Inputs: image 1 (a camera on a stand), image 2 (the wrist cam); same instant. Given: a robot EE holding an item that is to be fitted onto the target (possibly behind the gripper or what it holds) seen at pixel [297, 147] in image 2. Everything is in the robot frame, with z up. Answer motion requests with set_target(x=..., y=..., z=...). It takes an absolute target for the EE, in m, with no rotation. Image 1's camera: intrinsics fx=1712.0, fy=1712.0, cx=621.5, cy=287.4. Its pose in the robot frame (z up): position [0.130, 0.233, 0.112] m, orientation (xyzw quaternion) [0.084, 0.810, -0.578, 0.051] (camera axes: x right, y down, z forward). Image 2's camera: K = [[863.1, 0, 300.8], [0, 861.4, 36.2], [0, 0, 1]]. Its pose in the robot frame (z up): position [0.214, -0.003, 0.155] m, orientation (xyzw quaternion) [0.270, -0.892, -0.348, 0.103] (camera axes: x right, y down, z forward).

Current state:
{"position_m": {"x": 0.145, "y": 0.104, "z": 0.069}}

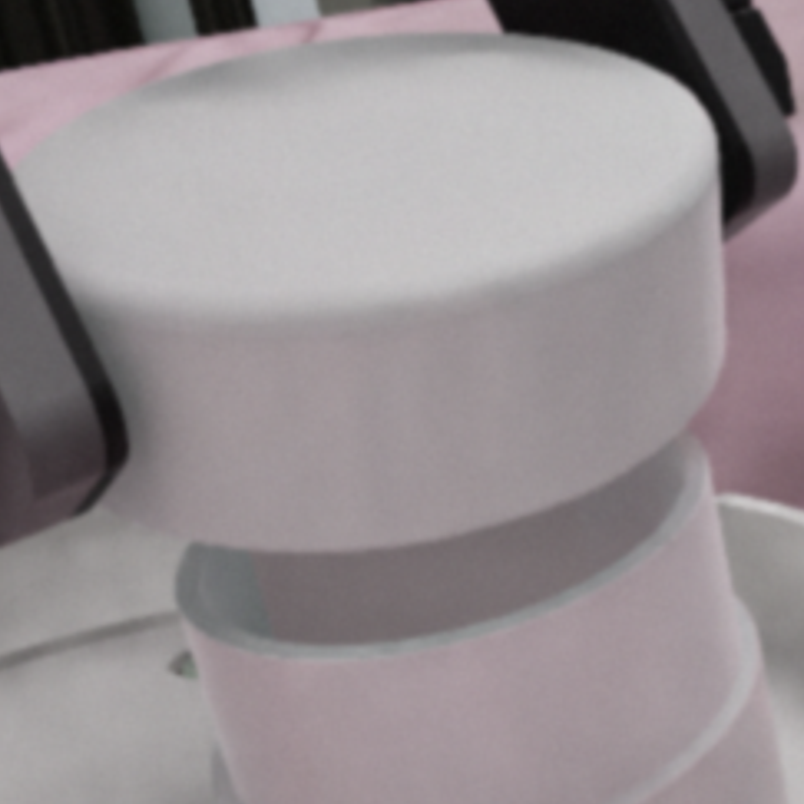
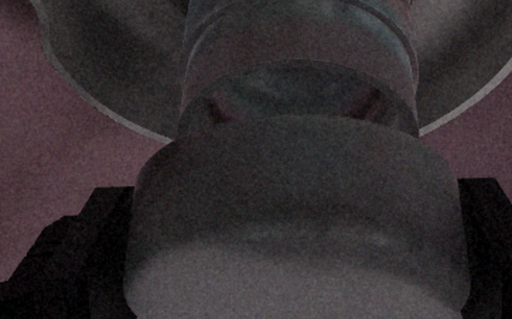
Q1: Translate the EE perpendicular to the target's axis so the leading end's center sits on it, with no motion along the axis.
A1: set_target(x=0.144, y=0.106, z=0.069)
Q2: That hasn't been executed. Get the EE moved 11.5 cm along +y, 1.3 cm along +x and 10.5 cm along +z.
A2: set_target(x=0.158, y=0.219, z=0.174)
